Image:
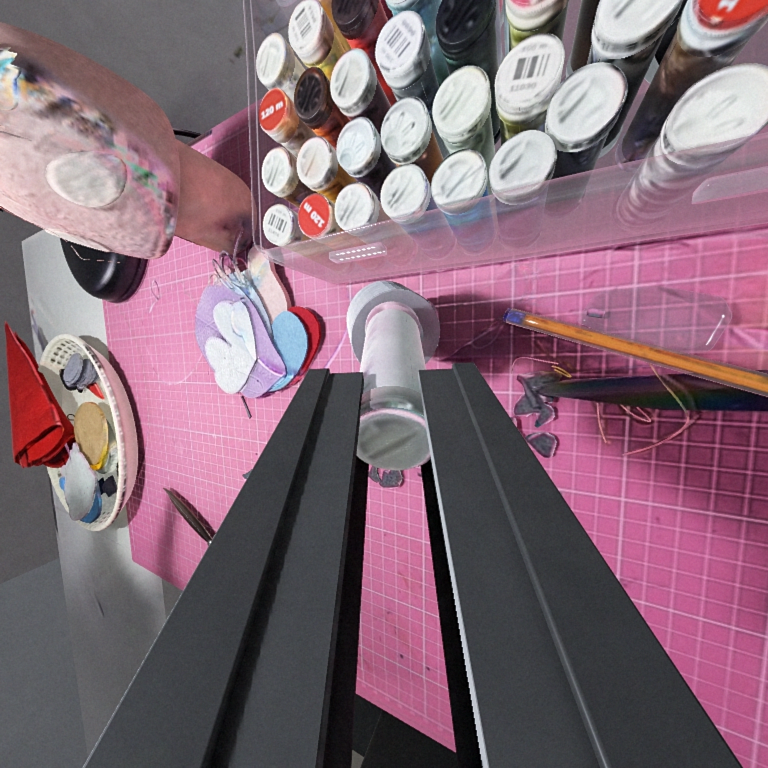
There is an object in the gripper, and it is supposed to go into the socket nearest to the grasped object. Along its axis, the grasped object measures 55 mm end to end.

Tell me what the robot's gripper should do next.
Swing the object's tail end 12 degrees right and 8 degrees toward the top of the picture, pivoting on its leading end. Move the object 2.5 mm right and 5.5 mm toward the bottom of the picture. Then push it straight in.
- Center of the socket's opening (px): (396, 337)
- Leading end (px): (392, 326)
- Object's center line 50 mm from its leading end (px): (391, 419)
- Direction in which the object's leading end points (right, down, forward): [0.03, -0.57, 0.82]
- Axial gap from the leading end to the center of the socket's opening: 4.5 mm
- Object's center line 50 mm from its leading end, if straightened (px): (440, 390)
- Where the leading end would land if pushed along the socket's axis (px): (390, 323)
